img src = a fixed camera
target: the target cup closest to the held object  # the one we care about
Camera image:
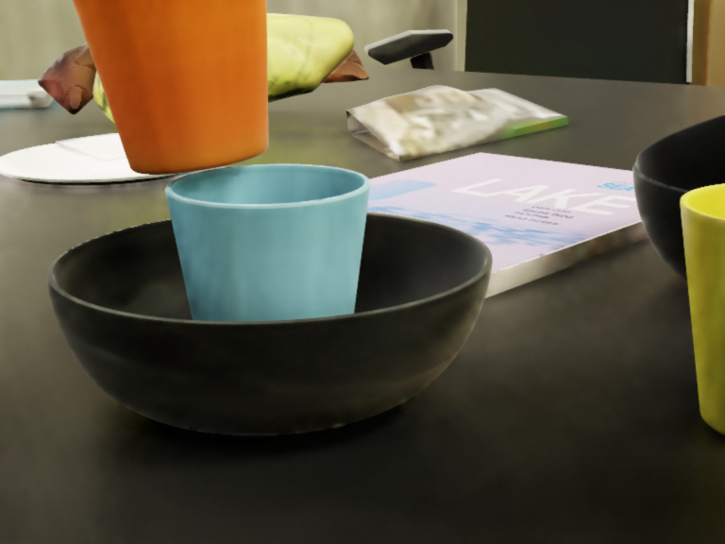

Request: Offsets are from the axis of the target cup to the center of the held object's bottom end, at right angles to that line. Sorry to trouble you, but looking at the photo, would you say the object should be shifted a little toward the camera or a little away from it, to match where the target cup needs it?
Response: toward

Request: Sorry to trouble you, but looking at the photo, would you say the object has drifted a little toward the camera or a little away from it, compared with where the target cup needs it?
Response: away

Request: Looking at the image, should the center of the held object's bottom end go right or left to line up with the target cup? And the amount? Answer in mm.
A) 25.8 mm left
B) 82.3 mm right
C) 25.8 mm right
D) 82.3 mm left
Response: C

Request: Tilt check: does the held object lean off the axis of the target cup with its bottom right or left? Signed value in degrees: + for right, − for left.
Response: 7
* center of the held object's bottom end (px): (200, 159)
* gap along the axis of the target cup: 5.9 mm
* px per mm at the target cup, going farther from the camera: 0.5
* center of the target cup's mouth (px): (268, 182)
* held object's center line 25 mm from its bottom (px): (189, 97)

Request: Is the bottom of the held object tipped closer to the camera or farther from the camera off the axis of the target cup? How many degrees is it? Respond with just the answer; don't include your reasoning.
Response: 1° closer
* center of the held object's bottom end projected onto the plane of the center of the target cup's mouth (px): (201, 174)
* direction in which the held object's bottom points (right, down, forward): [0.14, 0.96, 0.26]
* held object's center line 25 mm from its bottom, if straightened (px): (196, 96)
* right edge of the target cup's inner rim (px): (364, 179)
